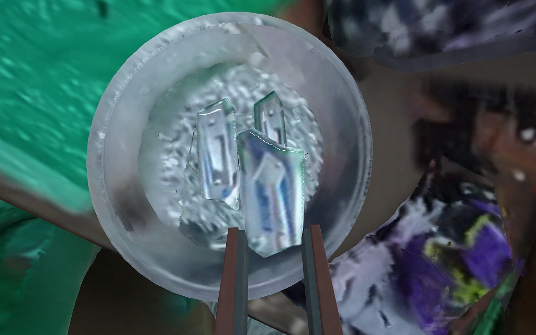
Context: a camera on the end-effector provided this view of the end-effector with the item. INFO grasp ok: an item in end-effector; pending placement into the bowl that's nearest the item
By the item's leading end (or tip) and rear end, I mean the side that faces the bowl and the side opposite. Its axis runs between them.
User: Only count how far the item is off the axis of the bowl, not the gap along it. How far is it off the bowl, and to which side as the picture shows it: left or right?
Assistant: 5.9 mm to the right
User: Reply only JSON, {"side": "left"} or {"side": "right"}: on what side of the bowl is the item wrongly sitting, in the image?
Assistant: {"side": "right"}
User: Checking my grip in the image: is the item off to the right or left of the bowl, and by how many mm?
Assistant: Right, 5.9 mm
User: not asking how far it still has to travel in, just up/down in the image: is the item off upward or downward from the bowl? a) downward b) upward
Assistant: a
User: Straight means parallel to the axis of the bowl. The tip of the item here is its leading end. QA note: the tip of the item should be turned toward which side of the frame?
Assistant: Left
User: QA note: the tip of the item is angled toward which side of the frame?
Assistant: Right
